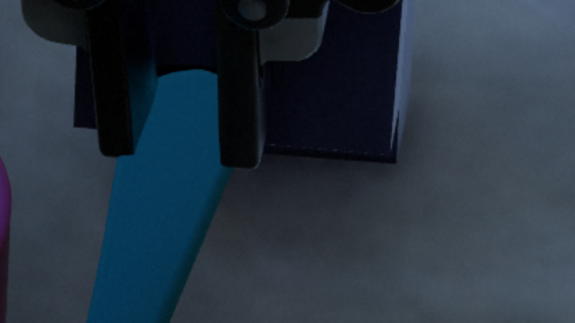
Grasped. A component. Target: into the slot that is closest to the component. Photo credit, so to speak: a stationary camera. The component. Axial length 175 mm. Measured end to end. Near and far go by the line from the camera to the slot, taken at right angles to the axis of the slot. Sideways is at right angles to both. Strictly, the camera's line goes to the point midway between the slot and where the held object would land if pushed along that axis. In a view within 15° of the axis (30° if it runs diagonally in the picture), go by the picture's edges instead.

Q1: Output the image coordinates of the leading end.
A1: [200, 77]
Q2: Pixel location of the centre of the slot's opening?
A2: [197, 87]
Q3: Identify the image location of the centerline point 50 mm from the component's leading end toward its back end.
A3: [149, 245]
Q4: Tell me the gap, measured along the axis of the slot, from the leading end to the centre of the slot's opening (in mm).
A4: 2.5 mm
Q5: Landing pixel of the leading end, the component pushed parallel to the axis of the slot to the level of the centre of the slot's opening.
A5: [202, 74]
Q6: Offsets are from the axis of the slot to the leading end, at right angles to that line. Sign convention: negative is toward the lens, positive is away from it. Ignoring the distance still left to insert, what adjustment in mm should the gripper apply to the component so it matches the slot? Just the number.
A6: 2.8
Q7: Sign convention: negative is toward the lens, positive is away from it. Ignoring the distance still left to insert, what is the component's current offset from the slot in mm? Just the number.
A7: -2.8
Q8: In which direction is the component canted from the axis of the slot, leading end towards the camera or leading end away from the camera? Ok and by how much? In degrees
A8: towards, 22 degrees
